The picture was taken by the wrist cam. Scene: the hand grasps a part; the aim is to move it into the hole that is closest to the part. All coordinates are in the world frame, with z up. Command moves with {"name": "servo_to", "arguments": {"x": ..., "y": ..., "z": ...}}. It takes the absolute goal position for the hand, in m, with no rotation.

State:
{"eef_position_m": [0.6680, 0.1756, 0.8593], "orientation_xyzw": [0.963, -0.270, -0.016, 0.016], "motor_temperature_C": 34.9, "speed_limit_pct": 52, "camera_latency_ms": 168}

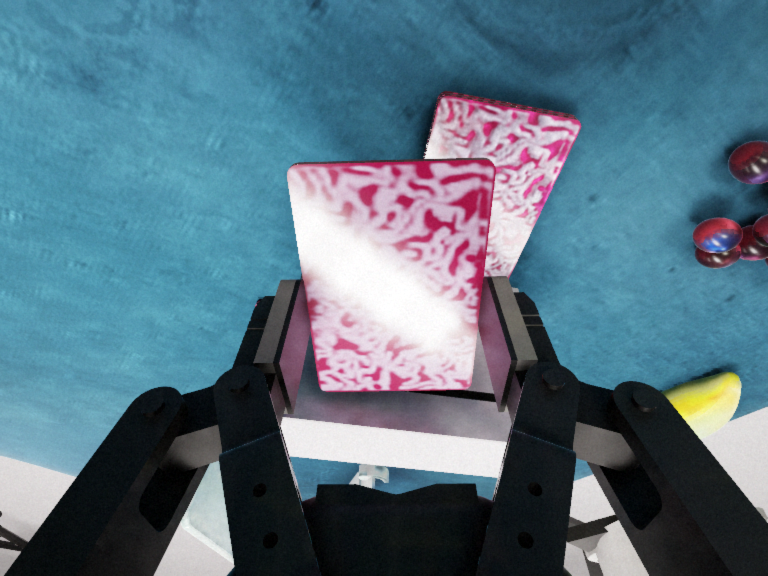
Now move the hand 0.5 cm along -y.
{"name": "servo_to", "arguments": {"x": 0.6680, "y": 0.1706, "z": 0.8593}}
